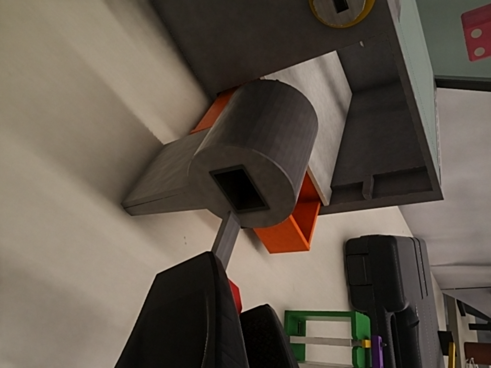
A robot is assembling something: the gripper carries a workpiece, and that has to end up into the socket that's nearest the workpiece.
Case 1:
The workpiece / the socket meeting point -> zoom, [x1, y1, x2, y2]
[180, 140, 320, 280]
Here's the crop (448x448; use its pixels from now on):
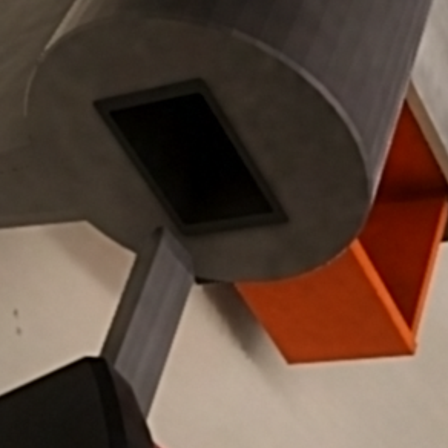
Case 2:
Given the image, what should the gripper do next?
Swing the workpiece's tail end 4° left and 5° towards the camera, pivoting on its leading end. Shift the workpiece 2.1 mm left. Then slide it straight in.
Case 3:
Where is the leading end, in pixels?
(175,240)
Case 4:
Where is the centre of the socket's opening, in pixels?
(192,162)
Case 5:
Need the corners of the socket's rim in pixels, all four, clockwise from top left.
(107,111), (200,91), (274,212), (184,225)
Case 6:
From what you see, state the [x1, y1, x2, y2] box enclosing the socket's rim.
[107, 91, 274, 225]
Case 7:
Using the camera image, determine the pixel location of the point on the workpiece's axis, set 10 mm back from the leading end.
(150,311)
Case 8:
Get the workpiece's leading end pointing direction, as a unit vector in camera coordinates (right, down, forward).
[0.27, -0.75, 0.60]
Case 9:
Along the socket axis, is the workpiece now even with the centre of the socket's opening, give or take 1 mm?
No
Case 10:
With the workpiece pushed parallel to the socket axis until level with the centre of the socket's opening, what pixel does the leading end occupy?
(206,170)
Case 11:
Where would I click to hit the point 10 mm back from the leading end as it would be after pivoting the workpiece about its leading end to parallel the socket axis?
(146,304)
